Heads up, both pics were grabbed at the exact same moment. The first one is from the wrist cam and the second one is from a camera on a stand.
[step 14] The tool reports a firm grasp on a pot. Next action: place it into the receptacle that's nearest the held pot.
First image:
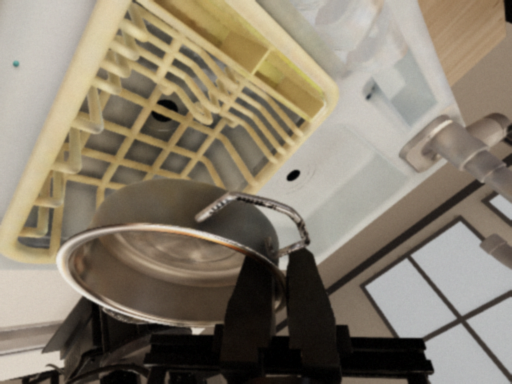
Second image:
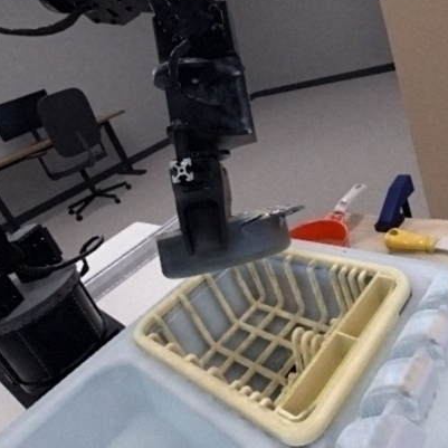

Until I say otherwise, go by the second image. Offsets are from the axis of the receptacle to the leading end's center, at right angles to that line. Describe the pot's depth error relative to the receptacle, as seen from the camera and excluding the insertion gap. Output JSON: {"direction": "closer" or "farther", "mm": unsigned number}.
{"direction": "farther", "mm": 6}

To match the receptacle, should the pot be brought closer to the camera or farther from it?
Closer

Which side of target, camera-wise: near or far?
Far.

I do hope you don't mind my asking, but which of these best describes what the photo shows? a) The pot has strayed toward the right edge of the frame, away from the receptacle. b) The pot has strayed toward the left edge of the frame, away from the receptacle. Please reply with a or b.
b

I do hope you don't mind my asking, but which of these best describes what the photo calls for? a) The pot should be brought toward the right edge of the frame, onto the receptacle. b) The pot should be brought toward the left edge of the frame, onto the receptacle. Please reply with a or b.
a

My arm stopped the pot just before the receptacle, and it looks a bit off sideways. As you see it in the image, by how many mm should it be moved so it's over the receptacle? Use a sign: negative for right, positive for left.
-6 mm

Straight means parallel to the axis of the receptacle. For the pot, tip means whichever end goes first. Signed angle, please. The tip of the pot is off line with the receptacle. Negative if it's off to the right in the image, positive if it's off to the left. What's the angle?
11.8°

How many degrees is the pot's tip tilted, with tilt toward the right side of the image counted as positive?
-11.8°

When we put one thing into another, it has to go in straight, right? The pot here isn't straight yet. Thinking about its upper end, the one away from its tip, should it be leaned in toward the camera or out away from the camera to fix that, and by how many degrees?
In toward the camera, 24.4 degrees.
